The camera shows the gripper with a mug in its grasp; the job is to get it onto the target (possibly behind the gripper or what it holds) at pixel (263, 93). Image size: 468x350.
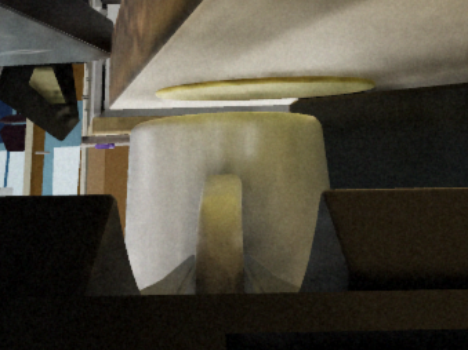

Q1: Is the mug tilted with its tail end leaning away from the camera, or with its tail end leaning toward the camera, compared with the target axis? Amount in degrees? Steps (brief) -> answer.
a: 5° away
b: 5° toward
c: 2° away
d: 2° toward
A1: If it were straight, the mug would be seen about 89° from end-on
It's seen about 84° from end-on
Its tail end leans 89 - 84 = 5° toward the camera, so its leading end points away from the camera
Answer: b
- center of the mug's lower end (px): (225, 122)
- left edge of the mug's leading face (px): (134, 126)
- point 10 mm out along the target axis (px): (265, 124)
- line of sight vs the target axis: 86°
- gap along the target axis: 8.3 mm
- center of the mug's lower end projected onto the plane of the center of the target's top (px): (224, 100)
